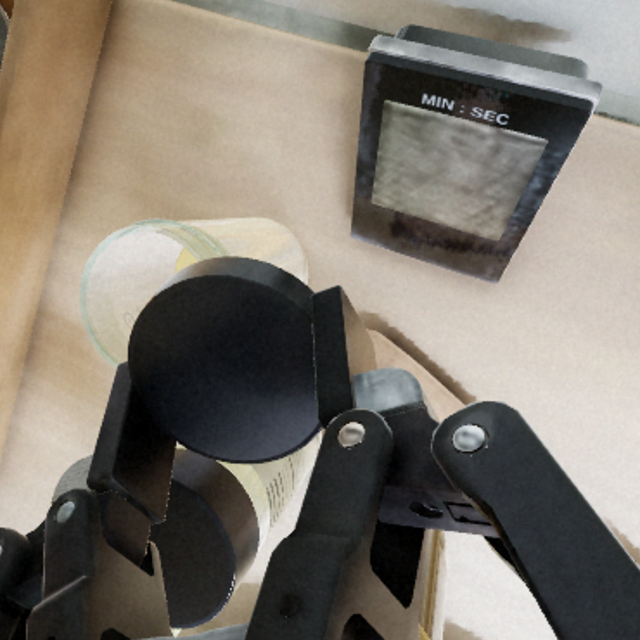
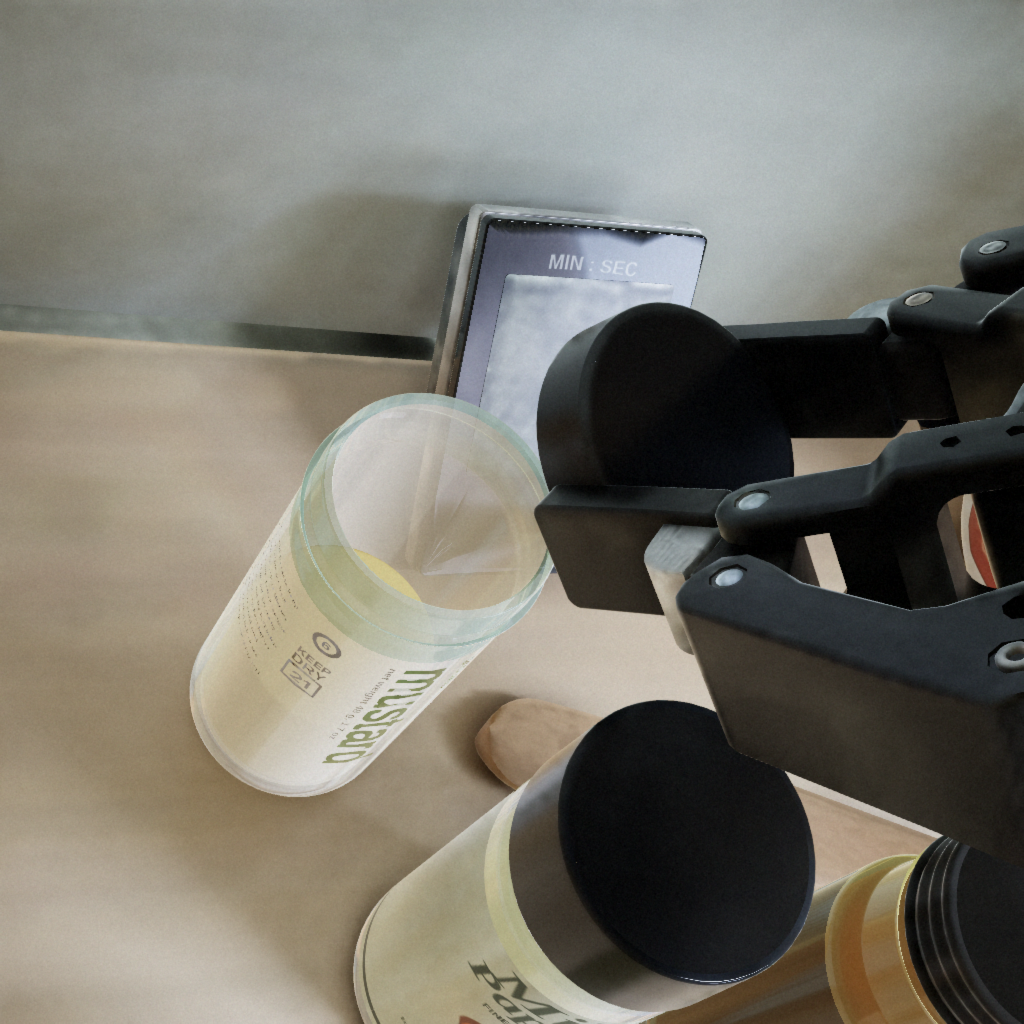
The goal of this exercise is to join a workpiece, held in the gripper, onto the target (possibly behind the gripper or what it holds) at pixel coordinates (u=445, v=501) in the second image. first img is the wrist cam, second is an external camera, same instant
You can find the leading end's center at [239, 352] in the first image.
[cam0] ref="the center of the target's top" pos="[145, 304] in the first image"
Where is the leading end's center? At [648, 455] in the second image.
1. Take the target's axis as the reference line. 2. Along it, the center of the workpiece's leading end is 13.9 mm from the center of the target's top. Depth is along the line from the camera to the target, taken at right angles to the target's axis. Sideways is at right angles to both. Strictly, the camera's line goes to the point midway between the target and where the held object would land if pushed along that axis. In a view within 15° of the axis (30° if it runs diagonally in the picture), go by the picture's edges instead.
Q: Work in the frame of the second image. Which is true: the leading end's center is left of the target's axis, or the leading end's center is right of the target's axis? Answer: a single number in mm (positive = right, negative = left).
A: 21.9

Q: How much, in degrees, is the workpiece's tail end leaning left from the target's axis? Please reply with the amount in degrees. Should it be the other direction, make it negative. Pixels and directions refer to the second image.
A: -16

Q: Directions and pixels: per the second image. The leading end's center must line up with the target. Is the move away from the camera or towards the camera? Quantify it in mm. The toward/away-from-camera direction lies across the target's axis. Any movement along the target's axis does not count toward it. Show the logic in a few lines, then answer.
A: The second image: leading end at [648, 455], target at [445, 501]
The first image: leading end at [239, 352], target at [145, 304]
Let g be the gap along the axis, d the offset away from the second image's camera, and s the offset to the right in the second image
s ≈ 21.9 mm
In the second image it looks 29.3 mm out along the axis: 0.58 g + 0.81 d - 0.05 s = 29.3
In the first image it looks -18.9 mm out along the axis: 0.51 g - 0.86 d - 0.11 s = -18.9
Solving: g = 14.0 mm, d = 27.5 mm
Answer: Towards, 27.5 mm
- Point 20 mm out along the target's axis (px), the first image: [107, 315]
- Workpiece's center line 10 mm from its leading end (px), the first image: [229, 372]
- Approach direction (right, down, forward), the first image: [0.37, -0.15, 0.92]
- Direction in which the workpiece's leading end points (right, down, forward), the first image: [0.25, -0.41, 0.88]
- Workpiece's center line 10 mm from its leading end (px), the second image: [684, 439]
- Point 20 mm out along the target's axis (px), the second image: [488, 447]
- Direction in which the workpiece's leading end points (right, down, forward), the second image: [-0.58, 0.25, 0.78]
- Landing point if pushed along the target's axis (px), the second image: [614, 490]
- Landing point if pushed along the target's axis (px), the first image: [257, 341]

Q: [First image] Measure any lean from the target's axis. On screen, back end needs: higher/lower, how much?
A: Higher, 16°

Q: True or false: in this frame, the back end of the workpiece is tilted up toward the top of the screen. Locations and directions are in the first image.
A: False
